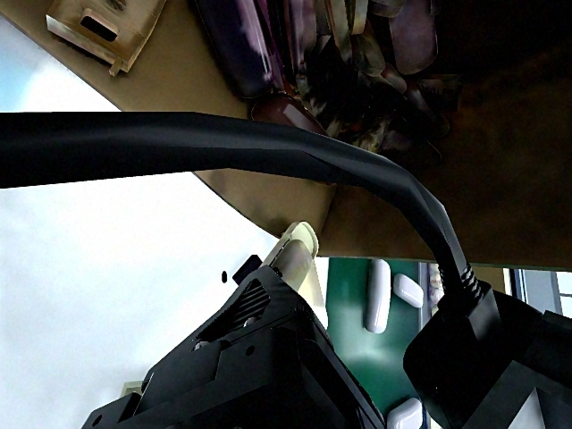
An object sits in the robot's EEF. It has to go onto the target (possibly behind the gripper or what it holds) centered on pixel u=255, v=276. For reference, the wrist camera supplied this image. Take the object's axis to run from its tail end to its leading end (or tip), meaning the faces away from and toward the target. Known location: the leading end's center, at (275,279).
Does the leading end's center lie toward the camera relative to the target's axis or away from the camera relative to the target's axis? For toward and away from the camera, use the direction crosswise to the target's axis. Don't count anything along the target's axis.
Toward

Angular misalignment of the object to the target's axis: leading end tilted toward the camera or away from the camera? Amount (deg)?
Toward, 3.5°

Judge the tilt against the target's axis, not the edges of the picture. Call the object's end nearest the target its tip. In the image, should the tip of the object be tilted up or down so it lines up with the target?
up
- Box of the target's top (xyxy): [235, 253, 273, 301]
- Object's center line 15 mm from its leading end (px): (291,279)
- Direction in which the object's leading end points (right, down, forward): [-0.74, 0.17, 0.65]
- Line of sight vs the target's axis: 36.6°
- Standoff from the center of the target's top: 30.0 mm
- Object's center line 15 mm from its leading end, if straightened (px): (290,281)
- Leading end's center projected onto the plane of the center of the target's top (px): (250,275)
